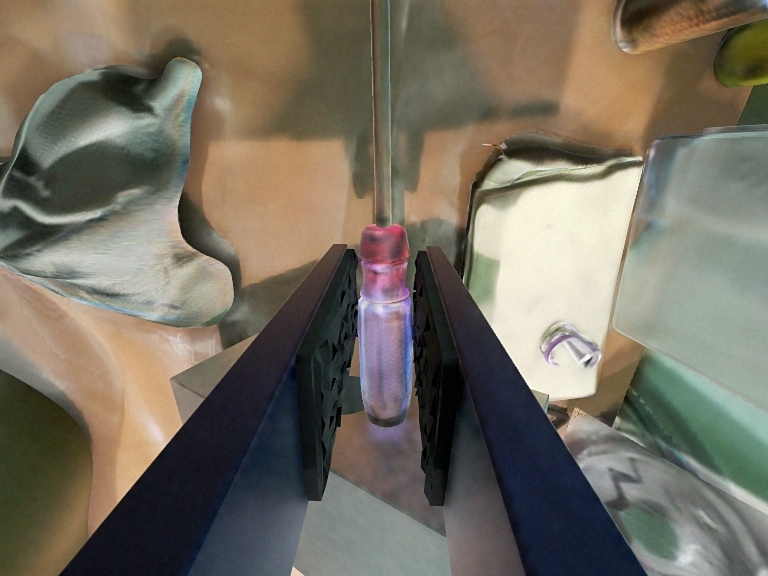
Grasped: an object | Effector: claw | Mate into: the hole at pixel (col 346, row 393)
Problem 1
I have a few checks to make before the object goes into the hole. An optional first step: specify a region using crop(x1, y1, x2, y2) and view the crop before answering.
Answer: crop(270, 206, 640, 576)
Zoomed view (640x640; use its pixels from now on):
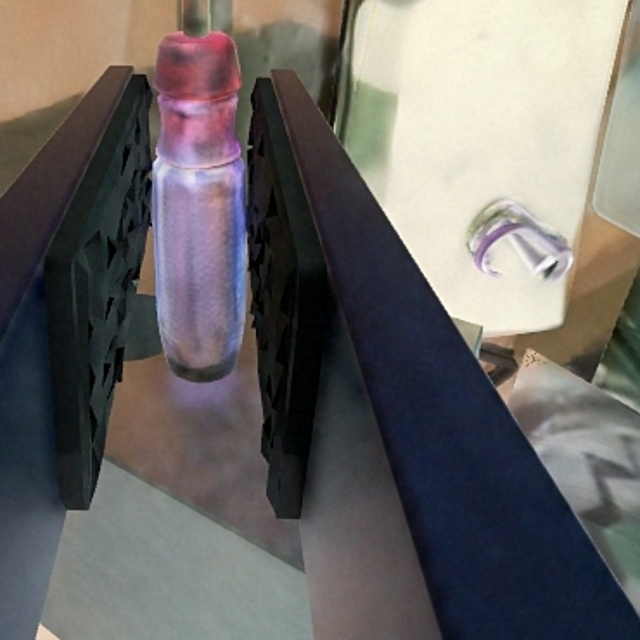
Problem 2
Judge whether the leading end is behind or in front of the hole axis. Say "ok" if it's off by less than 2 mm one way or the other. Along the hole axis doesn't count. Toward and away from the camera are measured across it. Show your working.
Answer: Leading end at [202, 362], hole at [132, 325]
Gap along the axis ≈ 1.4 mm
Pushed straight in, it lands at [202, 369]
Its miss has a component of 49.1 px toward the viewer
Scale that way ≈ 3.64 px/mm
Offset = 49.1 / 3.64 = 13.5 mm
Answer: in front
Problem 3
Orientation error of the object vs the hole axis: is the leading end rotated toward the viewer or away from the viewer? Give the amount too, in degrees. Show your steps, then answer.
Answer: If it were straight, the object would be seen about 49° from end-on
It's seen about 49° from end-on
Its rear end leans 49 - 49 = 0°
Answer: 0°
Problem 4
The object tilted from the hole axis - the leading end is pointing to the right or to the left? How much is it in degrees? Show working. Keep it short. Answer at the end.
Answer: Leading end at [202, 362]
50 mm back along its center line: [197, 83]
If it were straight, that would be at [194, 83]
The difference has a component of 2.7 px to the right
At about 6.95 px/mm, that's 2.7 / 6.95 = 0.4 mm
Its rear end leans asin(0.4 / 50) = 0° that way
Answer: 0°
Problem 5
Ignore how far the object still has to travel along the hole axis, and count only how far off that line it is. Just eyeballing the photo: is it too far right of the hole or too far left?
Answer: It's too far right.
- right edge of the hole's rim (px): [184, 321]
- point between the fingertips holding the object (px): [199, 153]
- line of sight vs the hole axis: 53°
